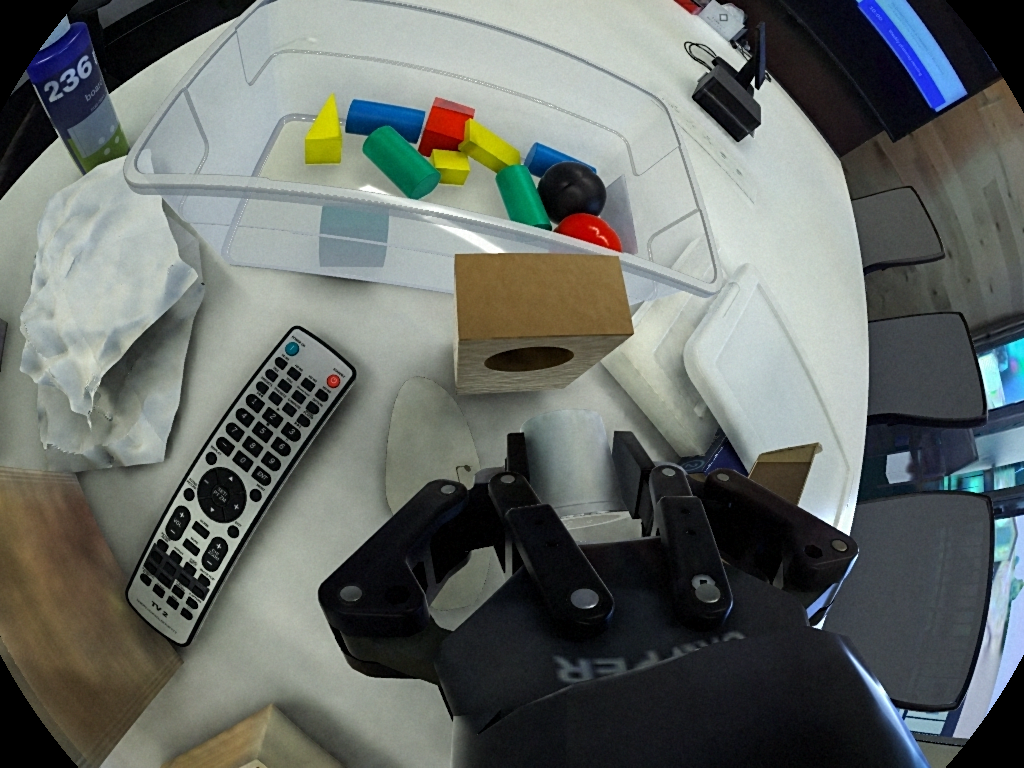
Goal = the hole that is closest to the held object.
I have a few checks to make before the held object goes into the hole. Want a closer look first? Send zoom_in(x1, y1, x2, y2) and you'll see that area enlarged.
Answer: zoom_in(490, 250, 790, 550)
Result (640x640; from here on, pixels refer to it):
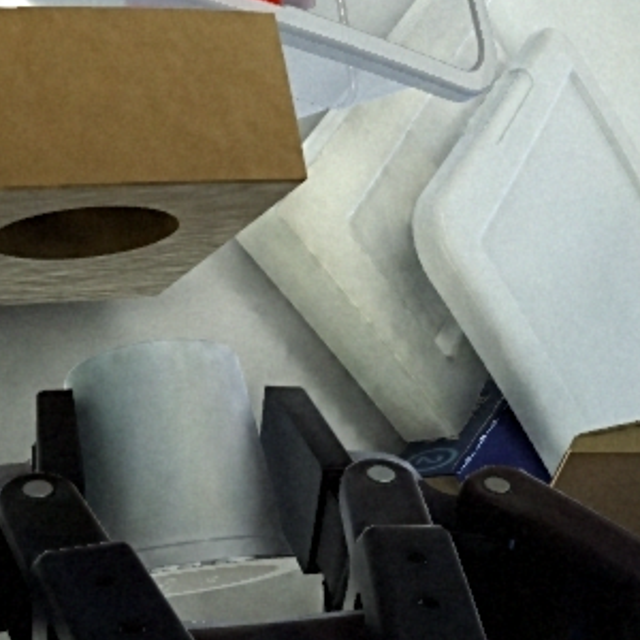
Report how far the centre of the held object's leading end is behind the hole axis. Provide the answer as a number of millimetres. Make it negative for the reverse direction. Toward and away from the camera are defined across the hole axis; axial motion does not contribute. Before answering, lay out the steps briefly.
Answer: Leading end at (150, 371), hole at (83, 235)
Gap along the axis ≈ 31.9 mm
Pushed straight in, it lands at (134, 225)
Its miss has a component of 4.7 px toward the viewer
Scale that way ≈ 1.19 px/mm
Offset = 4.7 / 1.19 = 3.9 mm
Final answer: -3.9
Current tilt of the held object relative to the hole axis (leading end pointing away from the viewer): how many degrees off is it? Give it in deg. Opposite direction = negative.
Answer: 15
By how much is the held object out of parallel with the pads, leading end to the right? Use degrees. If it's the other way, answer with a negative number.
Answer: -4
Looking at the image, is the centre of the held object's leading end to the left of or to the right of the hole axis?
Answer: Right
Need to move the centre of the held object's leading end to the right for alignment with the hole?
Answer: No
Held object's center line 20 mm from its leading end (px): (164, 463)
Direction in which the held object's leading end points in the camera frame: [-0.09, -0.89, 0.45]
